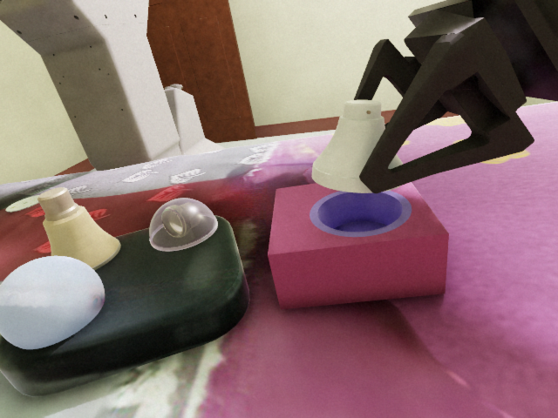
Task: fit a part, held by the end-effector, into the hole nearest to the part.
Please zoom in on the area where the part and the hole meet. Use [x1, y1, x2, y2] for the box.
[260, 20, 510, 270]
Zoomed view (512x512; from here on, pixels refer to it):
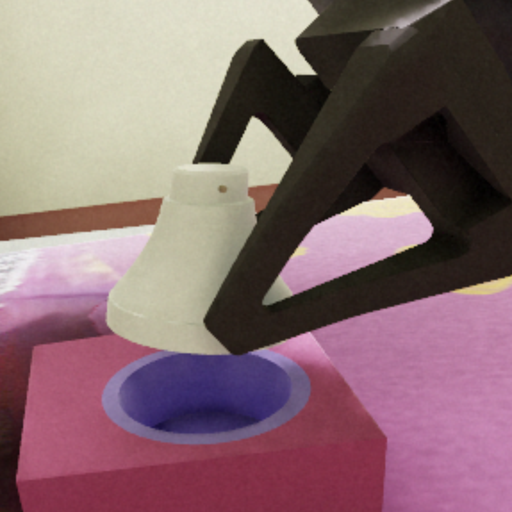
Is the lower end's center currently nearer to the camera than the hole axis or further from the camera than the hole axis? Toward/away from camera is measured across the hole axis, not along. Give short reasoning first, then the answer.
Lower end at (198, 321), hole at (202, 387)
Gap along the axis ≈ 31.0 mm
Pushed straight in, it lands at (204, 404)
Its miss has a component of 16.5 px nearer to the camera
Scale that way ≈ 1.43 px/mm
Offset = 16.5 / 1.43 = 11.5 mm
=> Nearer
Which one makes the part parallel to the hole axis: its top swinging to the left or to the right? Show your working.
Lower end at (198, 321)
30 mm back along its center line: (205, 227)
If it were straight, that would be at (191, 230)
The difference has a component of 14.5 px to the right
At about 3.4 px/mm, that's 14.5 / 3.4 = 4.3 mm
Its top leans asin(4.3 / 30) = 8° that way, so its lower end points to the left
=> Left
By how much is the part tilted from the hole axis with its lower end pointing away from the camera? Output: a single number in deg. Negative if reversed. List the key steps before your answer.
Lower end at (198, 321)
30 mm back along its center line: (205, 227)
If it were straight, that would be at (191, 230)
The difference has a component of 2.7 px further from the camera
At about 0.97 px/mm, that's 2.7 / 0.97 = 2.8 mm
Its top leans asin(2.8 / 30) = 5° that way, so its lower end points nearer to the camera
=> -5
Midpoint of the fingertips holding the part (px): (186, 304)
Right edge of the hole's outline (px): (291, 381)
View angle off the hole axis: 61°
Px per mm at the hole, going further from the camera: 1.4
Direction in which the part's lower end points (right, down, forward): [0.02, 0.91, 0.41]
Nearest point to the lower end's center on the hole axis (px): (196, 307)
